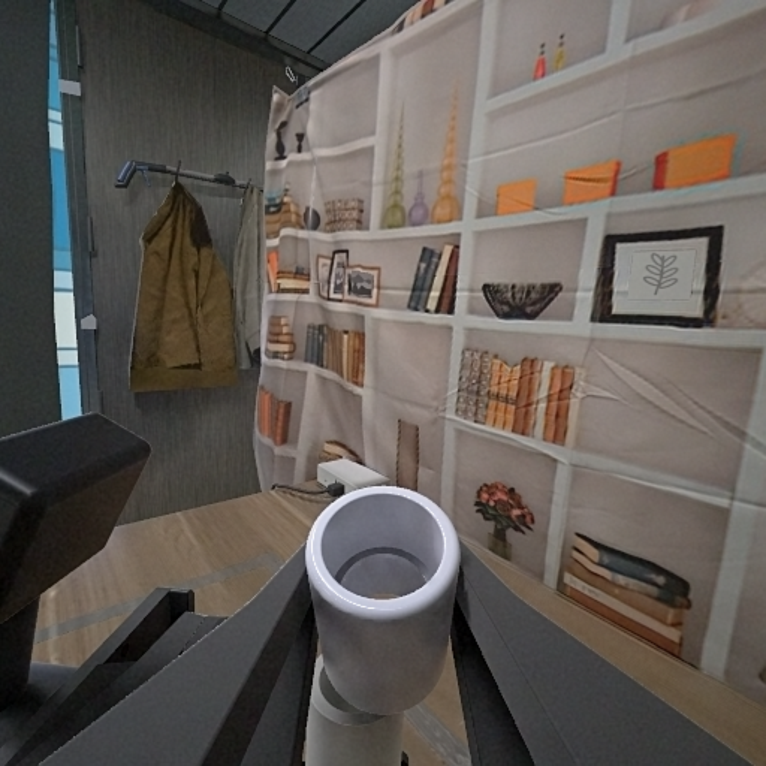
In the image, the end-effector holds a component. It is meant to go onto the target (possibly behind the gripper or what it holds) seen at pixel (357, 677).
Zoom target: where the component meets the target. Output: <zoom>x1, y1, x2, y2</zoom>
<zoom>170, 396, 540, 766</zoom>
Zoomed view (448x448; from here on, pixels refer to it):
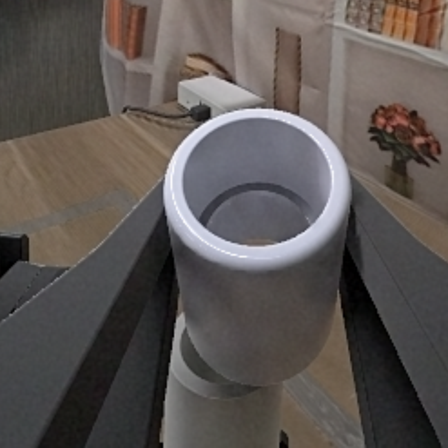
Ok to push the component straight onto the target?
Not yet. Tilt the component's tail end 3° to the right and 23° away from the viewer, pivoting on its bottom. Move the component 0.69 cm to the left and 0.30 cm toward the viewer. Then slide it straight on.
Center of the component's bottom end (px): (259, 297)
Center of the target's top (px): (226, 341)
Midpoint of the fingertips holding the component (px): (257, 191)
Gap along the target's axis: 0.85 cm
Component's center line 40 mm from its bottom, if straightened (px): (267, 126)
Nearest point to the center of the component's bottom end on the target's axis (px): (227, 306)
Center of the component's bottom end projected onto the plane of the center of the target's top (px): (257, 331)
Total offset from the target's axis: 0.75 cm
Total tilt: 23°
